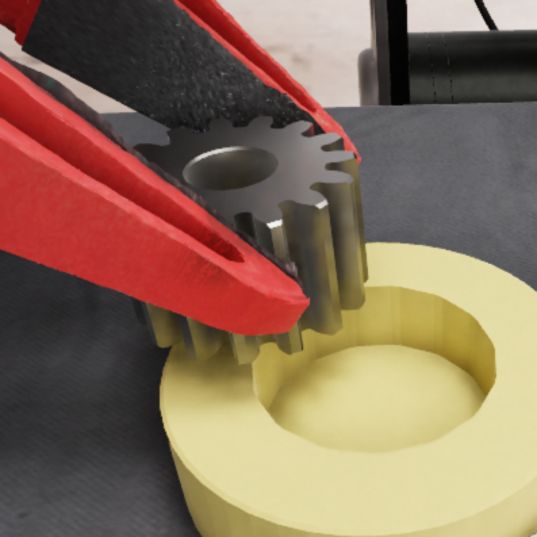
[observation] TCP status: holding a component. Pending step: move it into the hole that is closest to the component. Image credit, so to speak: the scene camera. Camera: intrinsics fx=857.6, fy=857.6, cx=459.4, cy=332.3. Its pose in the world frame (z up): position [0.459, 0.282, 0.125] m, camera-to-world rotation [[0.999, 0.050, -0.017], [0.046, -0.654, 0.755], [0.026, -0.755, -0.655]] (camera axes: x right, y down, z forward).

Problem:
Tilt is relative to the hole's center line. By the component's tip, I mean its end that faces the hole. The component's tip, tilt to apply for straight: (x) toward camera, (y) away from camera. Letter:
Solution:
y
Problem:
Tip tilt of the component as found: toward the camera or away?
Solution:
As found, the tip is tilted 3° toward the camera.
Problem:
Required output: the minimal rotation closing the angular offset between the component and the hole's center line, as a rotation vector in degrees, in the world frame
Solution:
[3, 2, 0]
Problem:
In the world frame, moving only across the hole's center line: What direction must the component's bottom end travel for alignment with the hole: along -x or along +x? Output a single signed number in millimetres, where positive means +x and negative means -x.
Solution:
24
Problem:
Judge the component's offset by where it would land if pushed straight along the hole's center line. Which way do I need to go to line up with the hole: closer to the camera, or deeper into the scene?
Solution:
Closer to the camera.
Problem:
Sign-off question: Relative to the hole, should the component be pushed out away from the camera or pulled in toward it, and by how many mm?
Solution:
In toward the camera, 19 mm
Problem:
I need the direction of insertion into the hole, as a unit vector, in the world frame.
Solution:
[0.00, 0.00, -1.00]
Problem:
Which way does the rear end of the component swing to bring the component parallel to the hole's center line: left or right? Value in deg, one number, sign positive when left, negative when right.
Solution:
-2
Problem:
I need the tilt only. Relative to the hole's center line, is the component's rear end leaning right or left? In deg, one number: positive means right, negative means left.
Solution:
-2
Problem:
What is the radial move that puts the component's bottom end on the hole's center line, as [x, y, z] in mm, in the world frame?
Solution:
[24.0, -13.3, 0.0]
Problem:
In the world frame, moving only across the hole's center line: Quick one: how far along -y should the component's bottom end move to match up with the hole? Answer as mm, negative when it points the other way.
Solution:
13
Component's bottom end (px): [255, 292]
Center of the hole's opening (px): [375, 360]
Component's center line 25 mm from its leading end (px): [231, 171]
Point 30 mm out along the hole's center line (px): [368, 217]
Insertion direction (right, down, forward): [-0.03, 0.76, 0.66]
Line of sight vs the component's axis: 56 degrees
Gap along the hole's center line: 3 mm
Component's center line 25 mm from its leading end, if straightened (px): [236, 175]
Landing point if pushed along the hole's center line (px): [257, 306]
